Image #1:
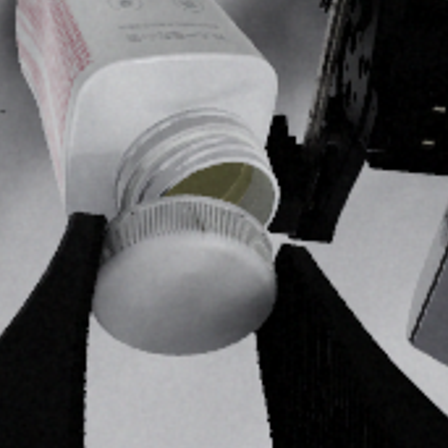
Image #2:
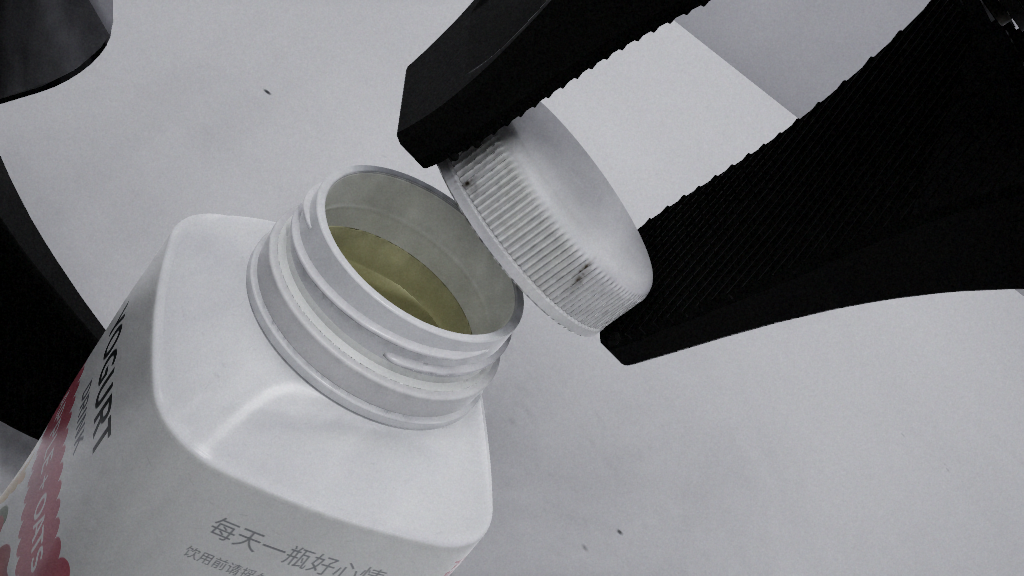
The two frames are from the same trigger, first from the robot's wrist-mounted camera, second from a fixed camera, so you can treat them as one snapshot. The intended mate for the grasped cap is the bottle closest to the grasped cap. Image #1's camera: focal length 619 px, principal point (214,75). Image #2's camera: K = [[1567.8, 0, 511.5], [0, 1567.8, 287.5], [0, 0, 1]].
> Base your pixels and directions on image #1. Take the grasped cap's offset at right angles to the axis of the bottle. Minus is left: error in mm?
-10.5 mm

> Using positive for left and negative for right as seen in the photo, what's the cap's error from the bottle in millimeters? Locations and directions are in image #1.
+10.5 mm

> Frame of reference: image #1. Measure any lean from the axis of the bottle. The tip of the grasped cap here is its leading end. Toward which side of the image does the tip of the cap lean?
Right

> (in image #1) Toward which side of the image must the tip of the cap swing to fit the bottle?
Left
